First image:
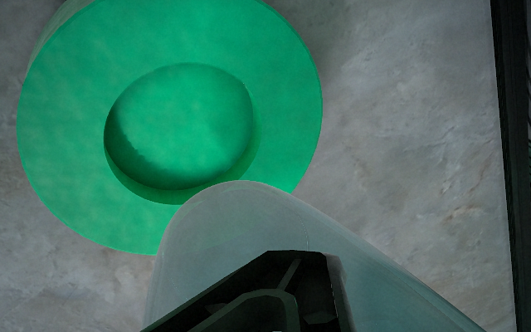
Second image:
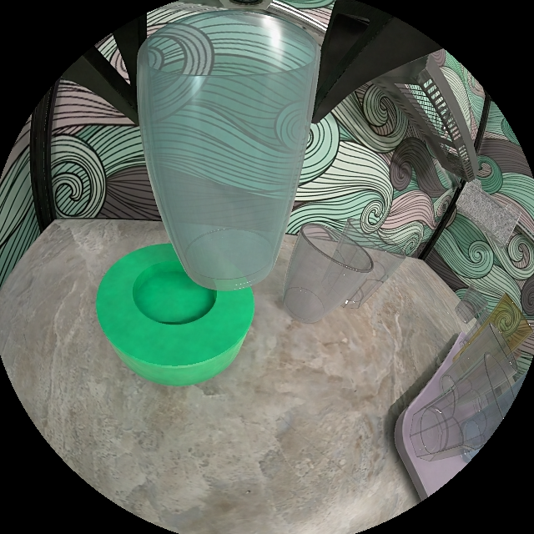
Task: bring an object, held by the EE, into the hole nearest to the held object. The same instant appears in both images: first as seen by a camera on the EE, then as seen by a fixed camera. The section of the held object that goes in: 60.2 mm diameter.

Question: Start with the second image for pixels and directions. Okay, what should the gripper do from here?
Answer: Swing the object's back end 14.5 degrees right, pivoting on its leading end. Shift the object 34 mm left. Then guide it straight in.
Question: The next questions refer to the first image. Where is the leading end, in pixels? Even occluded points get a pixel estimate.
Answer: (235, 248)
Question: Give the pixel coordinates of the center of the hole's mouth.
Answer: (187, 139)
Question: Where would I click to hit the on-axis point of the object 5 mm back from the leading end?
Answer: (238, 255)
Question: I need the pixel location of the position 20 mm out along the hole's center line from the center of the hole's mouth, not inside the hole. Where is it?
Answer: (198, 164)
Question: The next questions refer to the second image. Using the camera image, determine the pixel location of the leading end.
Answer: (229, 259)
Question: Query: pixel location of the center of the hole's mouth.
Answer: (174, 288)
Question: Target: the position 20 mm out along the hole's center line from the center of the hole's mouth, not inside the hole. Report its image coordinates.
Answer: (174, 266)
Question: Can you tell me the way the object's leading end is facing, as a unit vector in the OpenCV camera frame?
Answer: [-0.06, 0.78, 0.63]
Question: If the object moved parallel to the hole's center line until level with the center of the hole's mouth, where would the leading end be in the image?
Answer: (221, 293)
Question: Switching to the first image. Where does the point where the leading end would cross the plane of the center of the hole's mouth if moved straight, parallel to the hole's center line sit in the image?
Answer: (215, 202)
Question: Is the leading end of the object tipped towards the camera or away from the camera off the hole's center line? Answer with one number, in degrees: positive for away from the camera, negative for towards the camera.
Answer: 14.5
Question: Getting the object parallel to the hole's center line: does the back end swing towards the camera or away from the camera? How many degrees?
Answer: Away, 14.5 degrees
